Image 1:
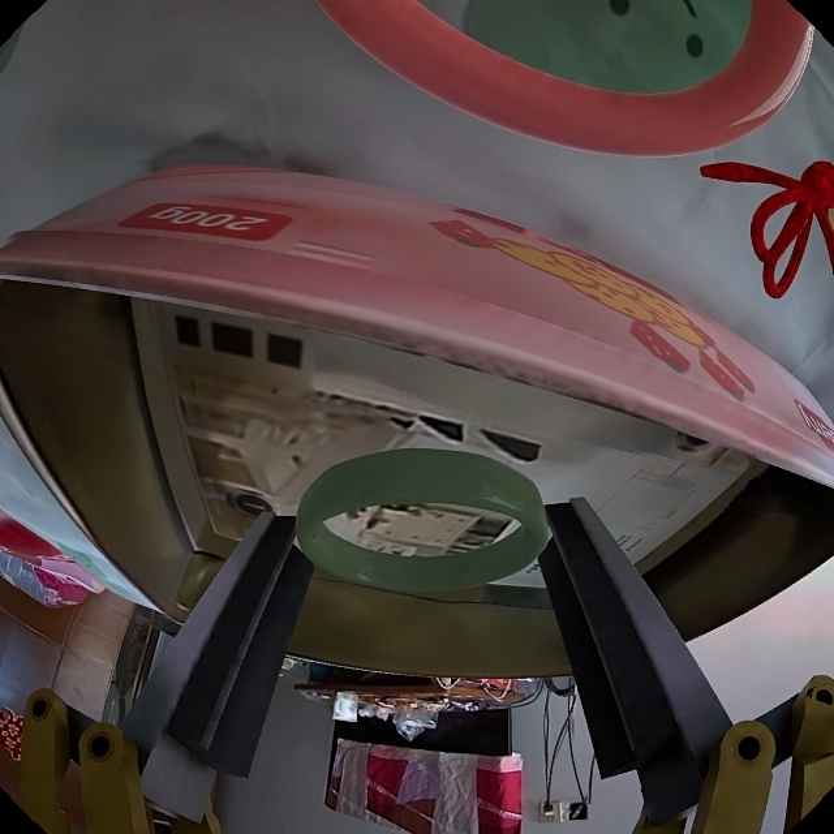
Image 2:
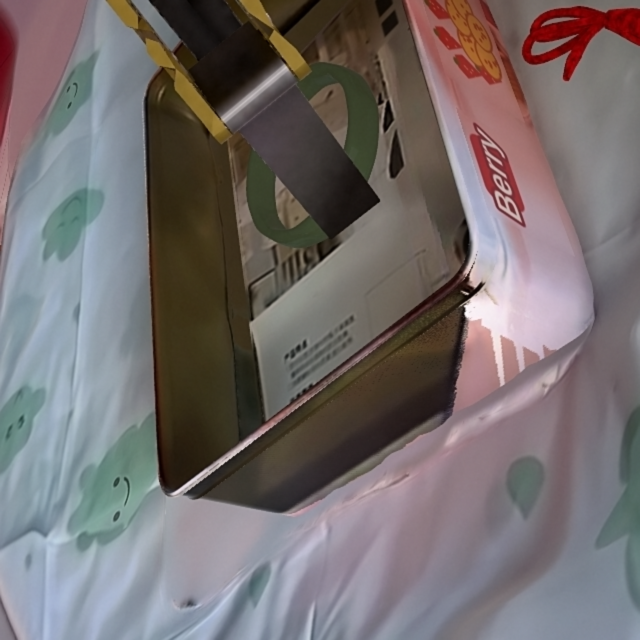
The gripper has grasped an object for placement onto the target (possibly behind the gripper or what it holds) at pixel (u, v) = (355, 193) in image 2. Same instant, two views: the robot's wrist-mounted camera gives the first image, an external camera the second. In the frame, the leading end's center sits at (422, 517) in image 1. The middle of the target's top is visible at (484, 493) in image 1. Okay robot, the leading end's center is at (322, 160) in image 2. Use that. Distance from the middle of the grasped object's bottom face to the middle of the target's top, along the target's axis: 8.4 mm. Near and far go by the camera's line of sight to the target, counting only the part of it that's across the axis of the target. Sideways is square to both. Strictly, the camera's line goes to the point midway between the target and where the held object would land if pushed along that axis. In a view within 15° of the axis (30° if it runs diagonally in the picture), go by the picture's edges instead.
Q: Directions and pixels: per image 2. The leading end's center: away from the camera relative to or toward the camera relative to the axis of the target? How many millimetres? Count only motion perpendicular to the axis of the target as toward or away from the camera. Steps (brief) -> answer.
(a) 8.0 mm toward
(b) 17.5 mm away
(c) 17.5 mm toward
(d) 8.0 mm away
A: Image 2: leading end at (322, 160), target at (355, 193)
Image 1: leading end at (422, 517), target at (484, 493)
Let g be the gap along the axis, d the offset away from image 2's camera, and s the offset downward in image 2
s ≈ -5.7 mm
In image 2 it looks 16.8 mm out along the axis: 0.82 g + 0.57 d + 0.01 s = 16.8
In image 1 it looks -18.2 mm across the axis (right is positive): -0.98 d + 0.18 s = -18.2
Solving: g = 8.4 mm, d = 17.5 mm
=> b
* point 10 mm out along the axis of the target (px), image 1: (486, 522)
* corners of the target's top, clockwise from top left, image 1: (149, 182), (808, 401), (593, 591), (214, 534)
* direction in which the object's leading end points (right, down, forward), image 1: [0.01, -0.74, 0.67]
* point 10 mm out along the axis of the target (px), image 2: (335, 184)
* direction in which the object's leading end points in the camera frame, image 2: [0.79, 0.20, 0.58]
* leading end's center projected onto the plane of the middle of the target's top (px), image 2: (338, 168)
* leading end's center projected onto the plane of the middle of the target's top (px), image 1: (423, 493)
